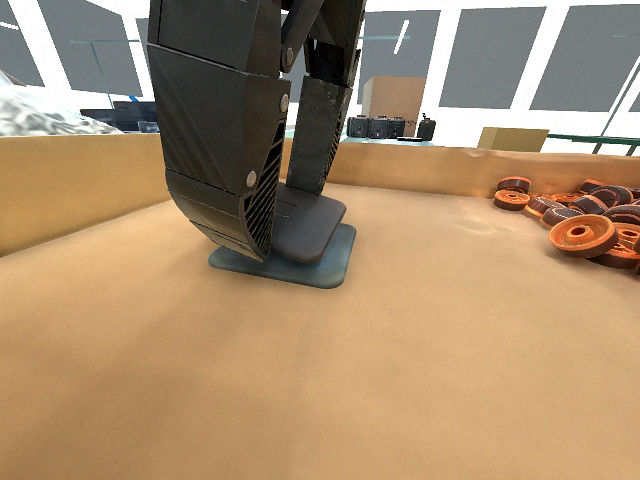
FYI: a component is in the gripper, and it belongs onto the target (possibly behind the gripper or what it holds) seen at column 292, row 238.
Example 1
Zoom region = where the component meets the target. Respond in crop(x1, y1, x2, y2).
crop(140, 60, 420, 340)
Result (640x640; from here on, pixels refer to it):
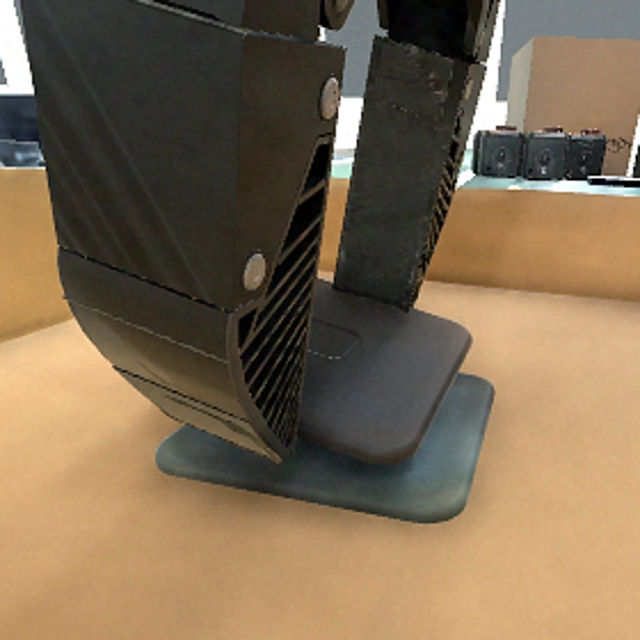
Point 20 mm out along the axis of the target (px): (346, 339)
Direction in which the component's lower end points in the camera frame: [-0.19, 0.80, 0.57]
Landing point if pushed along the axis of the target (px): (322, 394)
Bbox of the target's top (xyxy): [134, 346, 498, 518]
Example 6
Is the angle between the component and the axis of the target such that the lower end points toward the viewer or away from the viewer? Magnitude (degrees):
9 deg away
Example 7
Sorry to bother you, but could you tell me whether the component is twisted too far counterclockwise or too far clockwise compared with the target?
Clockwise
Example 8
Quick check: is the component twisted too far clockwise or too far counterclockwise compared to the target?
clockwise
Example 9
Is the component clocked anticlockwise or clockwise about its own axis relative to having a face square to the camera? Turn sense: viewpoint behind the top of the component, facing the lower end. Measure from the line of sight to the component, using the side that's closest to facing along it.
Clockwise
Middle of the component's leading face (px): (319, 347)
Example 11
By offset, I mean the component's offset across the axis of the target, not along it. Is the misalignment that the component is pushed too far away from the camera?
Yes
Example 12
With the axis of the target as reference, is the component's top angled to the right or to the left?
Right
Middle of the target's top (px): (347, 409)
